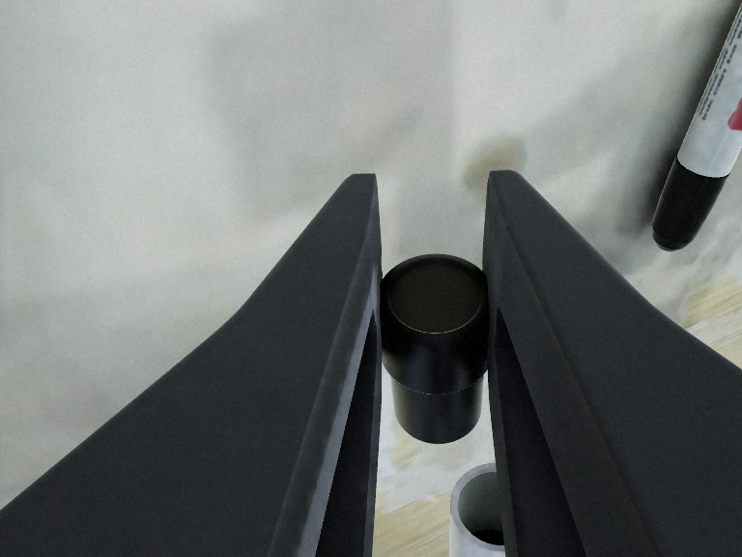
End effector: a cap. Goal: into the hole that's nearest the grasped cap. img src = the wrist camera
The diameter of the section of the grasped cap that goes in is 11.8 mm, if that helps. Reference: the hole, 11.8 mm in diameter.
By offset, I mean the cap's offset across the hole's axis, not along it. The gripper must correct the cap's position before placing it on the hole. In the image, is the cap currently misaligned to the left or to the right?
To the left
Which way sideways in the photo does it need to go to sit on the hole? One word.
right
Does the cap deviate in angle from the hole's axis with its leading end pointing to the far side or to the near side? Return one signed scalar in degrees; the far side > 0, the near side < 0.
4
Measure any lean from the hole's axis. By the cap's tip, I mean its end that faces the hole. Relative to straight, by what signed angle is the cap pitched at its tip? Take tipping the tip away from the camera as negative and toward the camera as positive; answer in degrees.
-4°
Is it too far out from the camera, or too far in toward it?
Too far out from the camera, 4 mm.
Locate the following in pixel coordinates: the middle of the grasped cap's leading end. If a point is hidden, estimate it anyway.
(437, 406)
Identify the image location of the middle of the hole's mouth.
(499, 505)
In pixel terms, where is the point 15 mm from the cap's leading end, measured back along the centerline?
(436, 341)
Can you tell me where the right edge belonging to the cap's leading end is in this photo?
(481, 410)
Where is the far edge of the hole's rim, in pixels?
(499, 467)
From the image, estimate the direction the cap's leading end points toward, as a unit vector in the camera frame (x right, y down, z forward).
[0.08, 0.65, 0.76]
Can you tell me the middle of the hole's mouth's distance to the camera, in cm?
11.4 cm
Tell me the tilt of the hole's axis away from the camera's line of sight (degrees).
28
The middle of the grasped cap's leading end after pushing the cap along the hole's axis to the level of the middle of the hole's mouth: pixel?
(437, 471)
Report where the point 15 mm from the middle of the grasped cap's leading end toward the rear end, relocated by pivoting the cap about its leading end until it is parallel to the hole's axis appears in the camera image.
(437, 334)
